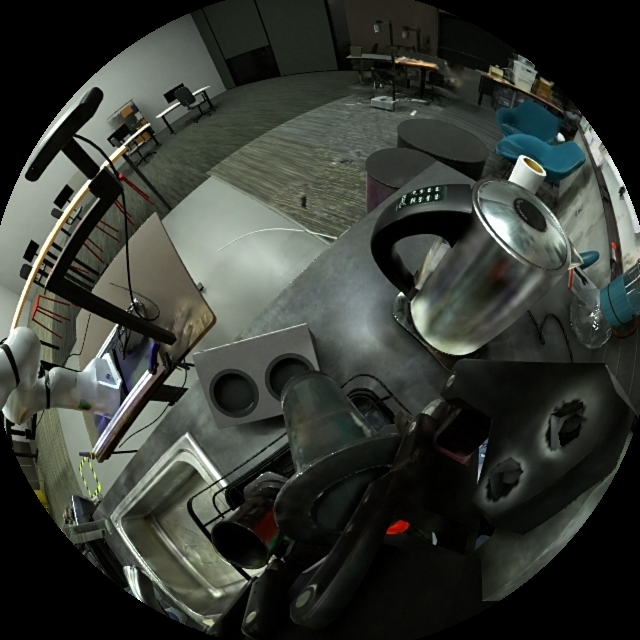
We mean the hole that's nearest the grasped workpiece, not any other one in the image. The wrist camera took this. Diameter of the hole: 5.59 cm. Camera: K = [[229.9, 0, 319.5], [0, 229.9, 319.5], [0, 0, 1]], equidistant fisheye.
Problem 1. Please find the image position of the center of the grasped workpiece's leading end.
(310, 398)
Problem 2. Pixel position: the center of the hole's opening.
(290, 379)
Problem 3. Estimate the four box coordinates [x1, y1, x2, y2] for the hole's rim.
[269, 357, 312, 399]
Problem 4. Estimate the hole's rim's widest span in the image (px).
43 px
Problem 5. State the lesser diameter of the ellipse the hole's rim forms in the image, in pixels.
42 px
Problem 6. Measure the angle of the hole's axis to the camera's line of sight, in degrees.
15°
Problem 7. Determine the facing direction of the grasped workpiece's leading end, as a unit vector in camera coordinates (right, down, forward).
[-0.23, -0.12, 0.97]
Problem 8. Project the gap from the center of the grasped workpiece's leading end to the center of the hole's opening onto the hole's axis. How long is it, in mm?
Unclear from this far: roughly 73 to 103 mm. A closer look would settle it.
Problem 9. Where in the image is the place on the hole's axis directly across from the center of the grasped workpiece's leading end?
(296, 404)
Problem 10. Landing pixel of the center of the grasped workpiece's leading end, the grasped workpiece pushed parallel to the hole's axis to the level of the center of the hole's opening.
(301, 375)
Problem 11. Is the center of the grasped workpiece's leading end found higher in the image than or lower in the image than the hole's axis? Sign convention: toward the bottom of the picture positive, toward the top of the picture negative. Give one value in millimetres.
-5
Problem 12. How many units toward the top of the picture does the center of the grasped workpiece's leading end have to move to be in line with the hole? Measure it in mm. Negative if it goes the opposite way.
-5
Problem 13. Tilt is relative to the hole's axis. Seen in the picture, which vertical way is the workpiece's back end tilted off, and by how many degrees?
Down, 7°
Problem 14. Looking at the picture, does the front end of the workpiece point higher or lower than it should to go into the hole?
higher
